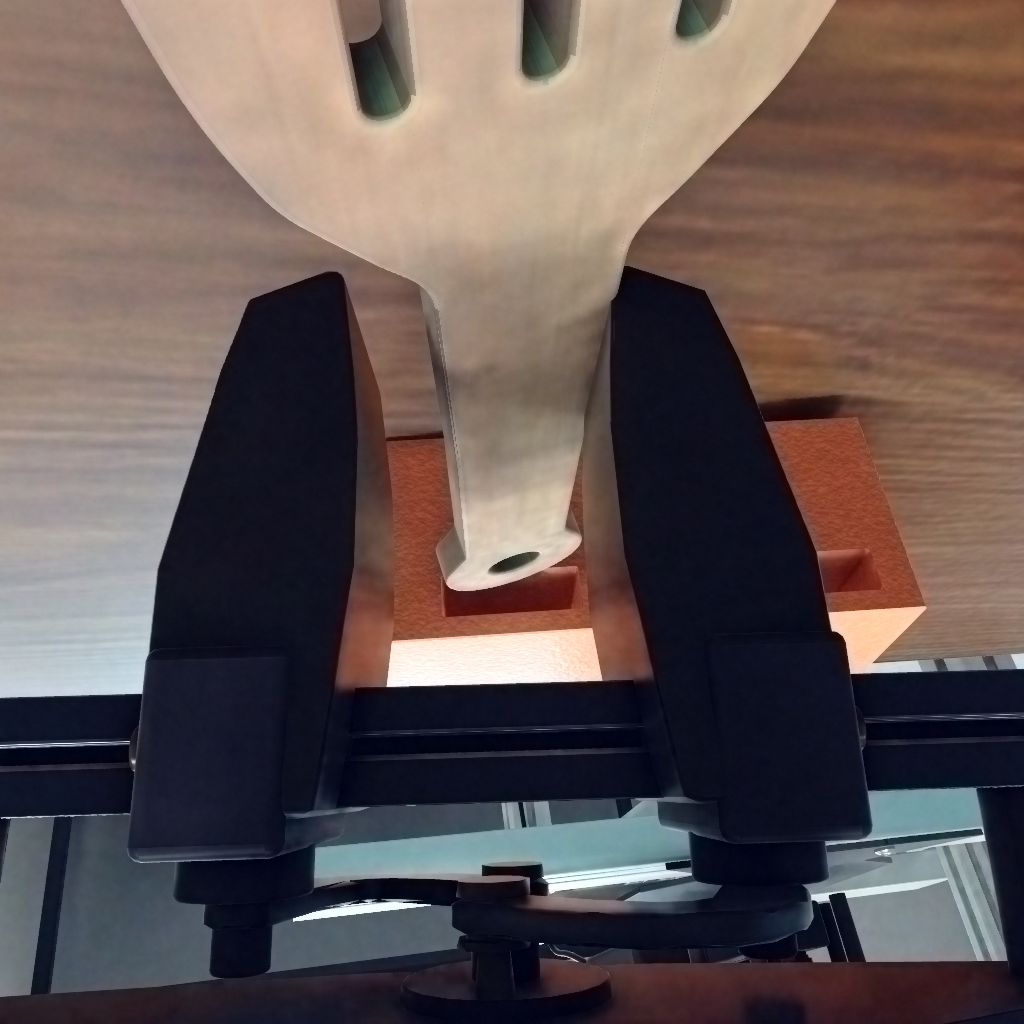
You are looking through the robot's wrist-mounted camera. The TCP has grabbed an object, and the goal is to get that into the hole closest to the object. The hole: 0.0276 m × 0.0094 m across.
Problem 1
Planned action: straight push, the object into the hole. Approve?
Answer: Not yet. Swing the object's rear end 12° away from the viewer, pivoting on its leading end. Twist it 14° clockwise, as seen from its rear end. Shift the object 0.9 mm to the right and 1.7 mm toward the viewer. Then push it straight in.

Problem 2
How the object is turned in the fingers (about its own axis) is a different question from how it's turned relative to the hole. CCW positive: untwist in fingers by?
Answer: -17°

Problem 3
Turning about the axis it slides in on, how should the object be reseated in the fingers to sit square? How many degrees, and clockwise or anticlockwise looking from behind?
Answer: 17 degrees clockwise

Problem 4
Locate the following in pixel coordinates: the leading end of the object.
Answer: (508,565)

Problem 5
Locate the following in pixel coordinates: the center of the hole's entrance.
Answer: (511,591)

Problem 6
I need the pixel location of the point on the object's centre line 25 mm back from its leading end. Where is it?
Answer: (509,523)

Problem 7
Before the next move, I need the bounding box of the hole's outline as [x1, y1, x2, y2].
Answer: [440, 565, 584, 617]

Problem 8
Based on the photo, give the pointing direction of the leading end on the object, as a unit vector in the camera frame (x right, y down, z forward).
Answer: [-0.01, 0.33, 0.94]

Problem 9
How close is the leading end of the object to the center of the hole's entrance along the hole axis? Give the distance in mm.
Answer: 7.4 mm

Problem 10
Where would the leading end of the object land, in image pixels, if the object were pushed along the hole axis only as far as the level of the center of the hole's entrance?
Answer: (507,583)
